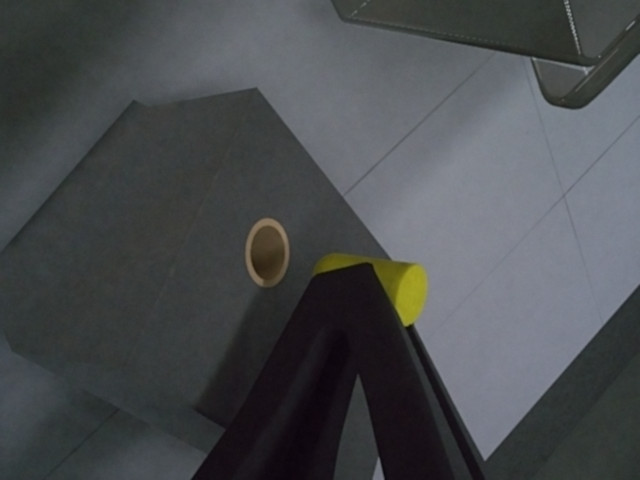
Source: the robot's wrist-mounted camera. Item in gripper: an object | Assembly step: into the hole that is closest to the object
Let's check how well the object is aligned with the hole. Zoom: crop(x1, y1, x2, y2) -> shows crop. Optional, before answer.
crop(170, 150, 420, 400)
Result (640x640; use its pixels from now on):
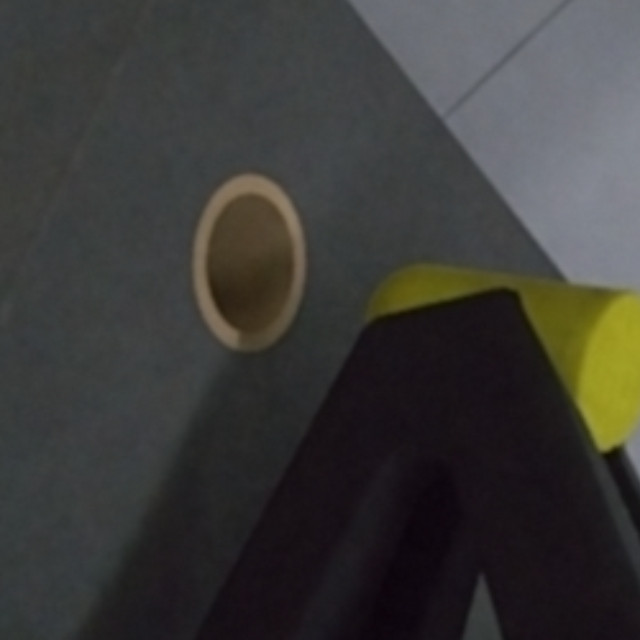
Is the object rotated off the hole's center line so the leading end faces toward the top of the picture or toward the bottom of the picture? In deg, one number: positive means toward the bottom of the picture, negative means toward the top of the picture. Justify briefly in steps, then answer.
Leading end at (377, 313)
20 mm back along its center line: (572, 361)
If it were straight, that would be at (578, 318)
The difference has a component of 42.6 px toward the bottom of the picture
At about 12.3 px/mm, that's 42.6 / 12.3 = 3.5 mm
Its back end leans asin(3.5 / 20) = 10° that way, so its leading end points toward the top of the picture
Final answer: -10
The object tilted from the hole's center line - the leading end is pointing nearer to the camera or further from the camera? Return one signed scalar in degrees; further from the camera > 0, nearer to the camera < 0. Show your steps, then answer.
If it were straight, the object would be seen about 55° from end-on
It's seen about 55° from end-on
Its back end leans 55 - 55 = 0°
Final answer: 0
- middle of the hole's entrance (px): (251, 263)
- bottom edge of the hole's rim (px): (250, 334)
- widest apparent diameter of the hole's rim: 141 px
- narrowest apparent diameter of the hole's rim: 89 px
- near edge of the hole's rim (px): (205, 261)
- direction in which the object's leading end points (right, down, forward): [-0.79, -0.16, 0.58]
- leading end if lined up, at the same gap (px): (383, 263)
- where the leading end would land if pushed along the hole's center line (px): (245, 310)
